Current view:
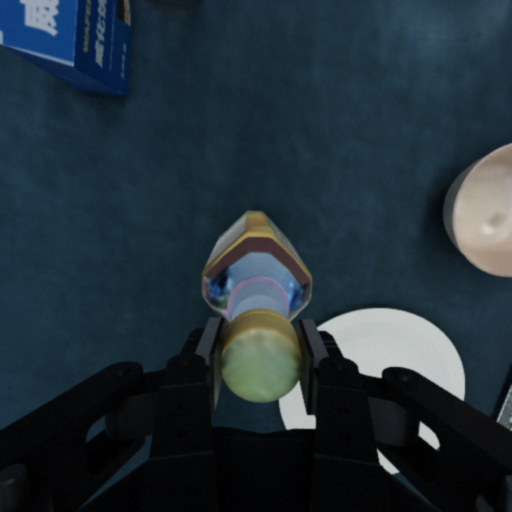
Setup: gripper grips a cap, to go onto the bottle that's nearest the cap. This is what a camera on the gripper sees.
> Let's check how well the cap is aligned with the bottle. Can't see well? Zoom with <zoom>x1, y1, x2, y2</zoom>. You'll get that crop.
<zoom>180, 270, 330, 420</zoom>
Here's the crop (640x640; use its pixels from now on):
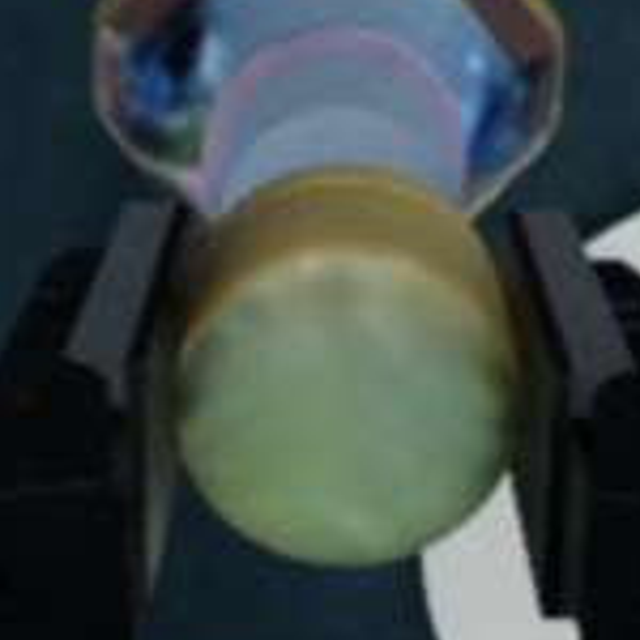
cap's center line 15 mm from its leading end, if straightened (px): (346, 383)
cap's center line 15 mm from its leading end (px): (345, 380)
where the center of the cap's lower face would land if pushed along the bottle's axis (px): (339, 235)
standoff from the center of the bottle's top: 19.2 mm
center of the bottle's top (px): (338, 218)
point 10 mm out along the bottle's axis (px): (340, 254)
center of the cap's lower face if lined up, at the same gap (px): (341, 291)
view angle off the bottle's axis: 23°
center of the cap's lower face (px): (343, 310)
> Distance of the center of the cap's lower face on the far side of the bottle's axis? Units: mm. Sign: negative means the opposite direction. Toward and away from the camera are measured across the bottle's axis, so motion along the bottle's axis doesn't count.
2.1
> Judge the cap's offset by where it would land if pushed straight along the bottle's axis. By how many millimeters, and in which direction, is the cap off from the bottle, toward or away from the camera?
2.1 mm away from the camera
